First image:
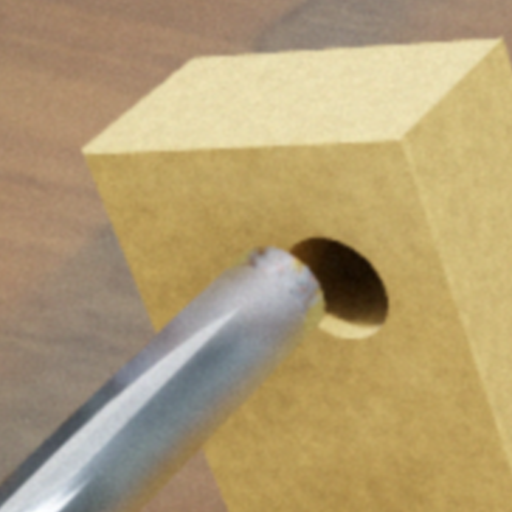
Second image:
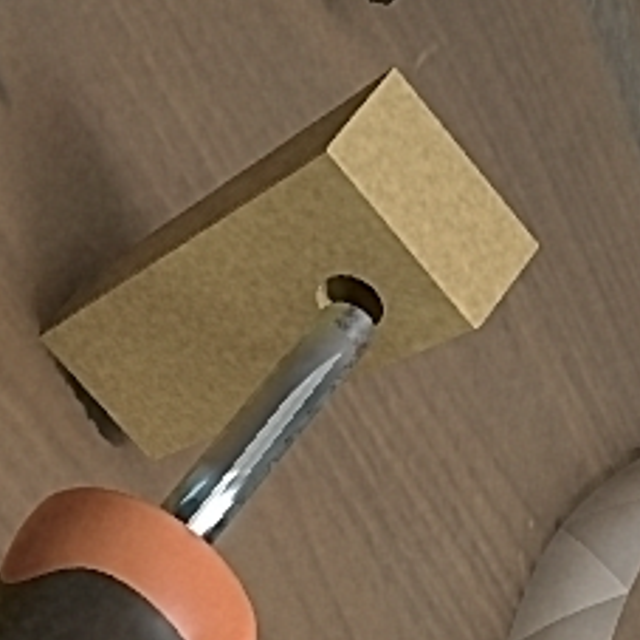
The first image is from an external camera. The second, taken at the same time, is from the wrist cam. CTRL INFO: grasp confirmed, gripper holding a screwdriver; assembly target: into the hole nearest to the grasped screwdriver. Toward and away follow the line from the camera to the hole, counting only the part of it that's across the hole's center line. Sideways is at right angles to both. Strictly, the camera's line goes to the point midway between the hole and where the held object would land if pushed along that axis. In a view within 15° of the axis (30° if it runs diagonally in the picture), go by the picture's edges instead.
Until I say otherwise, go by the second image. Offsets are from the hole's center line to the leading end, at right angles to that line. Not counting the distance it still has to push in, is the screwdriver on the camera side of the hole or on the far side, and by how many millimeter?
On the camera side, 3.6 mm.

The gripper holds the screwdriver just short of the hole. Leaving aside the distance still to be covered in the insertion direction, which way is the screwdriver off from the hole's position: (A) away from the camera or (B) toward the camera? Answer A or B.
B

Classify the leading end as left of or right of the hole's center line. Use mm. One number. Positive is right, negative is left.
+1.7

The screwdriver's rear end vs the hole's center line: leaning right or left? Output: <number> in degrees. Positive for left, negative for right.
+1

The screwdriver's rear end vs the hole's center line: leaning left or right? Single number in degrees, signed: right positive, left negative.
-1
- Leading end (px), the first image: x=280, y=289
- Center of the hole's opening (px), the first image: x=335, y=288
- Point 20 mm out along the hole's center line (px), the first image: x=204, y=422
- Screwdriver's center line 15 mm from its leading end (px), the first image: x=175, y=393
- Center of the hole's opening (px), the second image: x=349, y=303
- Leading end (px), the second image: x=346, y=326
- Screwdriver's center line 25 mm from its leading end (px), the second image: x=248, y=447
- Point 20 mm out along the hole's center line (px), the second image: x=275, y=396
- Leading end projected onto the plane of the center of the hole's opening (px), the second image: x=371, y=294
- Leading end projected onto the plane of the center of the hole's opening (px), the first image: x=322, y=246
